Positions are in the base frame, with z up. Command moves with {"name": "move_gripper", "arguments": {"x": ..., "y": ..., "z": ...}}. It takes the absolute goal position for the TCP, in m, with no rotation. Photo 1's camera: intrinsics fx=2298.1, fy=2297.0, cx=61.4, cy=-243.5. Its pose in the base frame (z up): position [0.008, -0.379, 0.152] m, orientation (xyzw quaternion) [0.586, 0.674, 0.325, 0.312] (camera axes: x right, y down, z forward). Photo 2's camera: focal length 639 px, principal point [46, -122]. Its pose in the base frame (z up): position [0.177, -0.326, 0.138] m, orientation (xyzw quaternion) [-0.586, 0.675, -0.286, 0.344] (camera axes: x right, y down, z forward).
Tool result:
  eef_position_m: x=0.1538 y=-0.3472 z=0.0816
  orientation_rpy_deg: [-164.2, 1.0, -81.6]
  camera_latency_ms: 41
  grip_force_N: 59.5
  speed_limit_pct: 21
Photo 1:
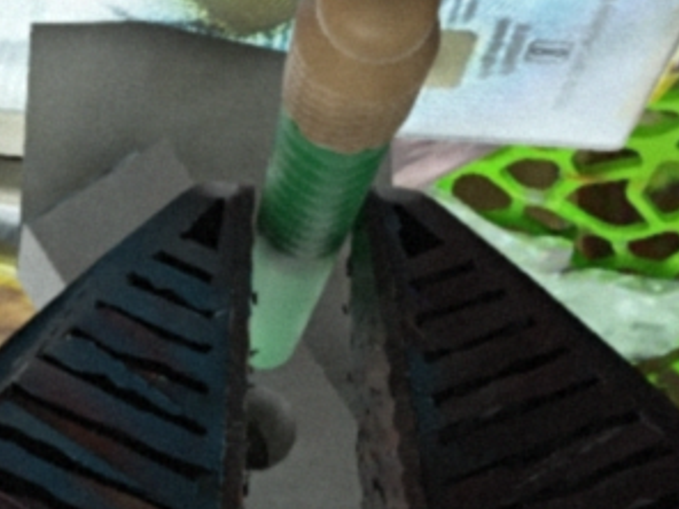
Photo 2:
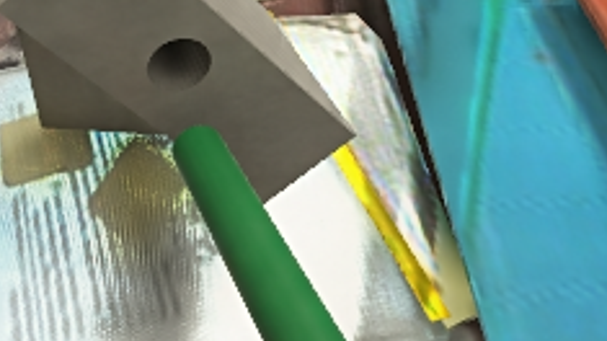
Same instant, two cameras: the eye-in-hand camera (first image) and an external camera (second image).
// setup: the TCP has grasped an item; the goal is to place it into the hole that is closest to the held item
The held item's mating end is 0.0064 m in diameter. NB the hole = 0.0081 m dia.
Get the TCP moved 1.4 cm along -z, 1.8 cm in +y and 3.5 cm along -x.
{"name": "move_gripper", "arguments": {"x": 0.1188, "y": -0.3292, "z": 0.0676}}
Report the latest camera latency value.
41 ms
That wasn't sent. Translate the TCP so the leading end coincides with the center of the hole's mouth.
{"name": "move_gripper", "arguments": {"x": 0.1603, "y": -0.3469, "z": 0.0883}}
